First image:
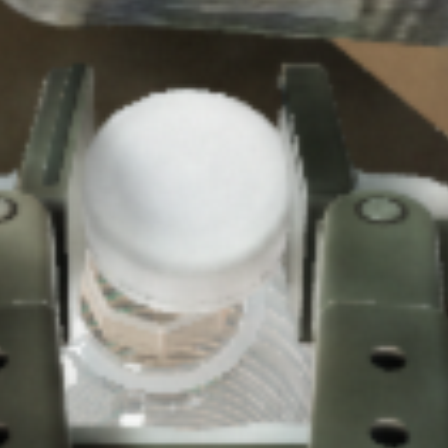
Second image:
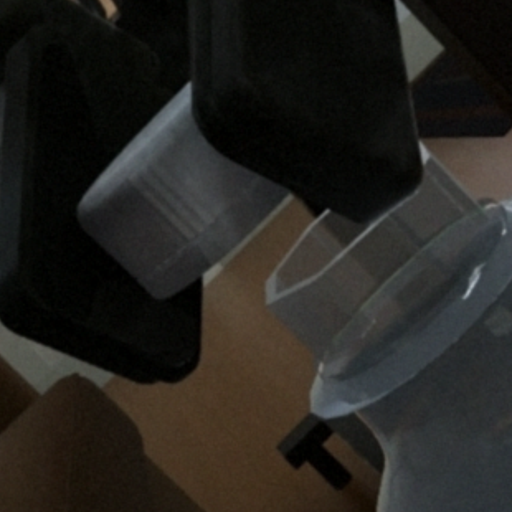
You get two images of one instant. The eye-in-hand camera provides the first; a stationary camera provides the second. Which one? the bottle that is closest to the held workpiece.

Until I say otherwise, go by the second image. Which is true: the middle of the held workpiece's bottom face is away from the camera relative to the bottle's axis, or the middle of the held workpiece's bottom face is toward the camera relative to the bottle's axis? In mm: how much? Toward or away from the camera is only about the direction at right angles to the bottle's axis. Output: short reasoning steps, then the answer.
The second image: bottom at (255, 197), bottle at (344, 221)
The first image: bottom at (187, 219), bottle at (158, 259)
Let g be the gap along the axis, d the offset away from the second image's camera, and s the offset to the right in the second image
s ≈ -4.7 mm
In the second image it looks 7.8 mm out along the axis: 0.98 g + 0.2 d = 7.8
In the first image it looks 5.2 mm out along the axis: 0.44 g - 0.78 d - 0.44 s = 5.2
Solving: g = 7.9 mm, d = 0.4 mm
=> 0.4 mm away
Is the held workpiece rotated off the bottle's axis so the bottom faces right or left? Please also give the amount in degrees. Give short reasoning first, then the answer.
Bottom at (255, 197)
10 mm back along its center line: (184, 126)
If it were straight, that would be at (186, 125)
The difference has a component of 2.1 px left
At about 10.08 px/mm, that's 2.1 / 10.08 = 0.2 mm
Its rear end leans asin(0.2 / 10) = 1° that way, so its bottom points right
=> 1 degree right
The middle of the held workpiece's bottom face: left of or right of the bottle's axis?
Left
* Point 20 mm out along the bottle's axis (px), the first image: (154, 190)
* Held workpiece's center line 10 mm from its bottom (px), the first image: (188, 183)
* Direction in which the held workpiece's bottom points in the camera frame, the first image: [-0.01, 0.53, 0.85]
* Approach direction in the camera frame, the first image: [0.01, 0.52, 0.85]
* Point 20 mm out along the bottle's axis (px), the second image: (206, 77)
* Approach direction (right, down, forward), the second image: [0.69, 0.71, 0.13]
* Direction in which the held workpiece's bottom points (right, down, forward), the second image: [0.71, 0.69, 0.12]
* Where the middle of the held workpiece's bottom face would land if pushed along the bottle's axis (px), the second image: (309, 252)
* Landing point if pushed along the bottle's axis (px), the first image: (187, 245)
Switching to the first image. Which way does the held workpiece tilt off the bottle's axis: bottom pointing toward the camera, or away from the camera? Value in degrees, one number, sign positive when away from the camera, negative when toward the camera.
-1
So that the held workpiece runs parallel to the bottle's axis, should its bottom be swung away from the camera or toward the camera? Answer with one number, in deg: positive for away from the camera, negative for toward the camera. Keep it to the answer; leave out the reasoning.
1
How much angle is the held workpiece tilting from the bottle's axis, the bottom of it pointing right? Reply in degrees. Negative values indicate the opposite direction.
-1
